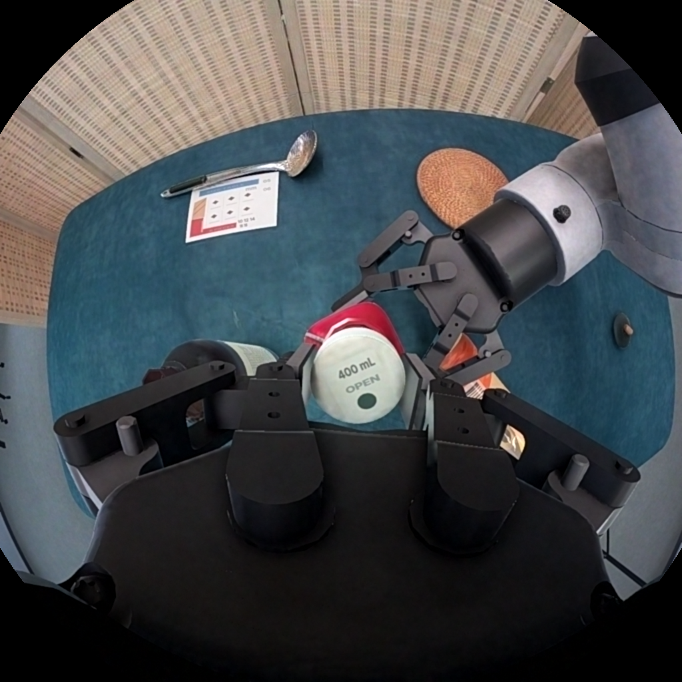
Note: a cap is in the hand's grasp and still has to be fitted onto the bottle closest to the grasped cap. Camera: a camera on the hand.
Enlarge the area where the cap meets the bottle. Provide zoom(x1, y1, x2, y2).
zoom(290, 290, 450, 450)
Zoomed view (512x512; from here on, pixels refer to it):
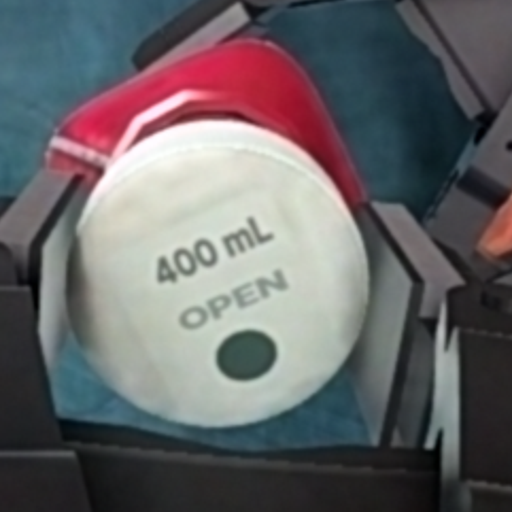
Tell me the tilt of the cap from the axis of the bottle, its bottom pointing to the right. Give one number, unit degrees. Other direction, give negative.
-0.2
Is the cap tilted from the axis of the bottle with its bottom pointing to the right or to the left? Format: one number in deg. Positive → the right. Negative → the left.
-0.2
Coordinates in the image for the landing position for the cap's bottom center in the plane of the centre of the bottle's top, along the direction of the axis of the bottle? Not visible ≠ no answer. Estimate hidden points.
(215, 252)
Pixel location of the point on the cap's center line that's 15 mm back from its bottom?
(216, 290)
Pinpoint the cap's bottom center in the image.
(215, 254)
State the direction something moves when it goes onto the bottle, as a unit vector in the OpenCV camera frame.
[0.05, 0.06, 1.00]
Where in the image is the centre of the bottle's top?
(211, 198)
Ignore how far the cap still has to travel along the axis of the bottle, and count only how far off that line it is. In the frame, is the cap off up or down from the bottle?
down
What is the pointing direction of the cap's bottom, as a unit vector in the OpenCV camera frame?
[0.05, -0.22, 0.97]
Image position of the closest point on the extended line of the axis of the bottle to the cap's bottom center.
(212, 197)
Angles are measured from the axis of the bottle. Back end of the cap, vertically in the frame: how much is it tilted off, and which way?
15.9°, down
